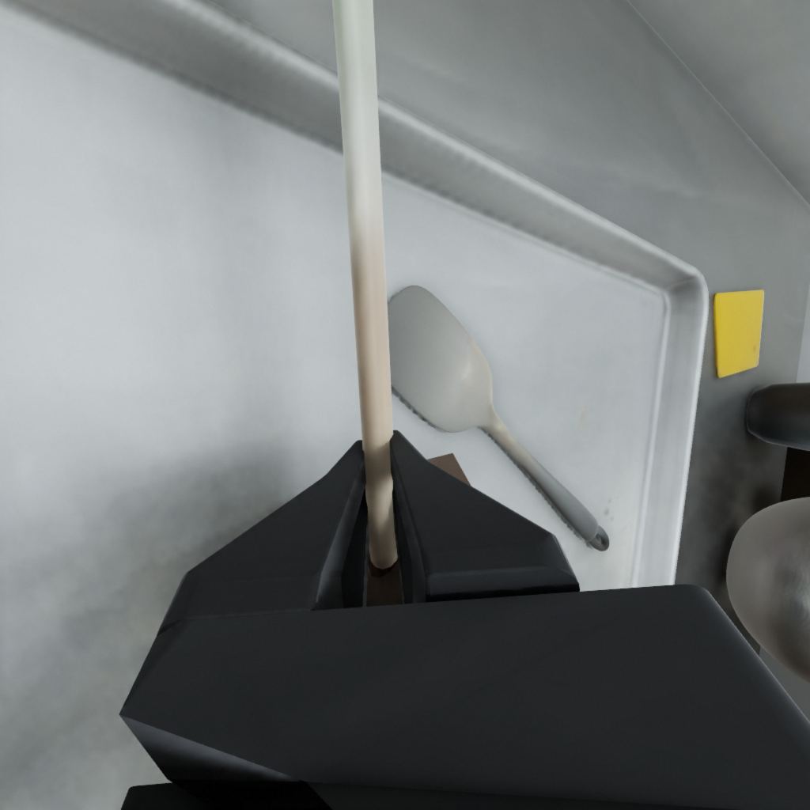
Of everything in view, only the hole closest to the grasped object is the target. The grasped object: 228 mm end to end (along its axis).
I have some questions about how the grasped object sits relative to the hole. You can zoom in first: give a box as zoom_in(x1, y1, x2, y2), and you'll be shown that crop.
zoom_in(70, 210, 540, 680)
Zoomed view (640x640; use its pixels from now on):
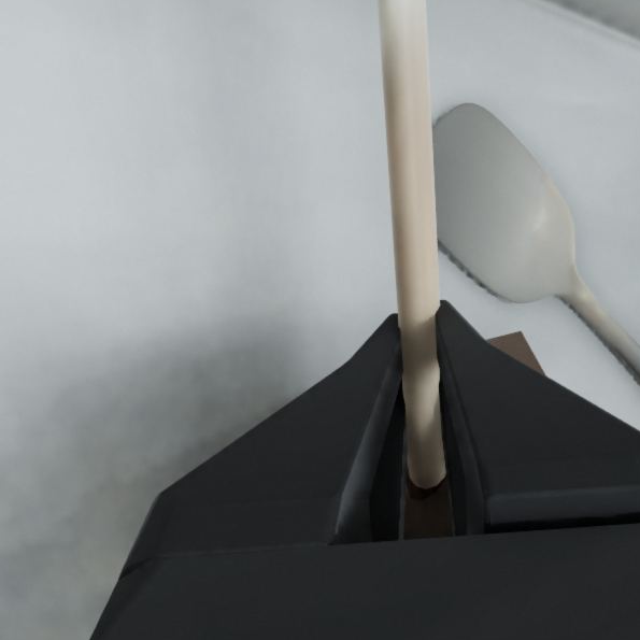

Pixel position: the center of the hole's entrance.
[426, 462]

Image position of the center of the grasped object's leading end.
[428, 471]

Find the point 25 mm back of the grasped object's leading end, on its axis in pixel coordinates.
[422, 371]

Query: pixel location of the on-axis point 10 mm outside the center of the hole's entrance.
[416, 426]

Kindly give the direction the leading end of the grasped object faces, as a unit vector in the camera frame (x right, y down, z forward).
[0.04, 0.97, 0.25]

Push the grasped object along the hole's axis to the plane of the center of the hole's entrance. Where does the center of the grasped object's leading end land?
[429, 475]

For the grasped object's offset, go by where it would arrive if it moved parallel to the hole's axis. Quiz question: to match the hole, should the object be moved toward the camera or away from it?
Away from it

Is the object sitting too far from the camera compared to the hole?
No
